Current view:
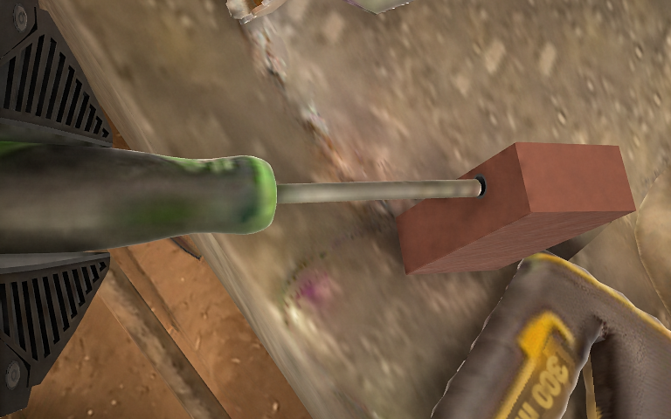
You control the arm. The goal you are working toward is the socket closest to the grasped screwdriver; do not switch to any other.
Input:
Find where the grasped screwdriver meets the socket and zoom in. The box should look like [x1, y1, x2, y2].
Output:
[400, 110, 530, 240]
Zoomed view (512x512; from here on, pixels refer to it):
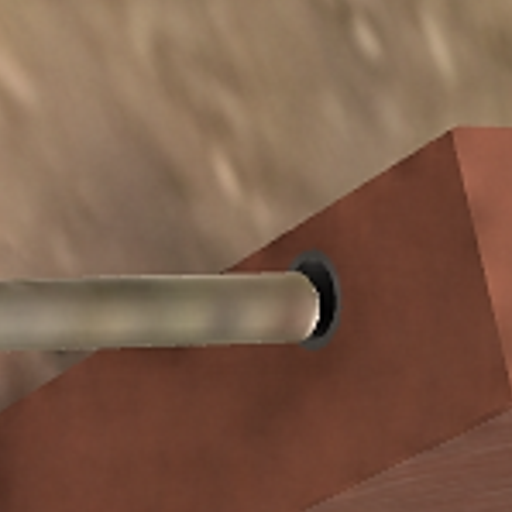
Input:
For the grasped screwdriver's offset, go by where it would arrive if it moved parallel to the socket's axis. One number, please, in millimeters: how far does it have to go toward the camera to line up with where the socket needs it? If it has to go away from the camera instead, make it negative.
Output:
-6.1 mm
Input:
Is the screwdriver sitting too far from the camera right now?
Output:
No
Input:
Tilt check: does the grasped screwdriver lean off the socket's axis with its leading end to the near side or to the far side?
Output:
near side
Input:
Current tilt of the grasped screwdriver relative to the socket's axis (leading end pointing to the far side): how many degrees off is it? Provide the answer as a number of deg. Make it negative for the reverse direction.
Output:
-4
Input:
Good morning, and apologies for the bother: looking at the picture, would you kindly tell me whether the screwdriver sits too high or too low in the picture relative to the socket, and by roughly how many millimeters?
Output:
Too low, by 0.7 mm
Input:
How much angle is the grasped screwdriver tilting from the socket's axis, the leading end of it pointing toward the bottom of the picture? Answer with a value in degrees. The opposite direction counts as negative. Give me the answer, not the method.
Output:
0
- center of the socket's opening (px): [311, 299]
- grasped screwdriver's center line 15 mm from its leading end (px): [143, 307]
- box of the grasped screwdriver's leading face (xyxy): [286, 272, 325, 342]
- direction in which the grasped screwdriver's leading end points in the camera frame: [0.92, -0.01, 0.39]
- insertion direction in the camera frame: [0.89, -0.01, 0.46]
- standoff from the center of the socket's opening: 0.53 cm
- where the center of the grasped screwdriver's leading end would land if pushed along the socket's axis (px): [358, 307]
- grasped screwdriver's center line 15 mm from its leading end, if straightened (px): [150, 307]
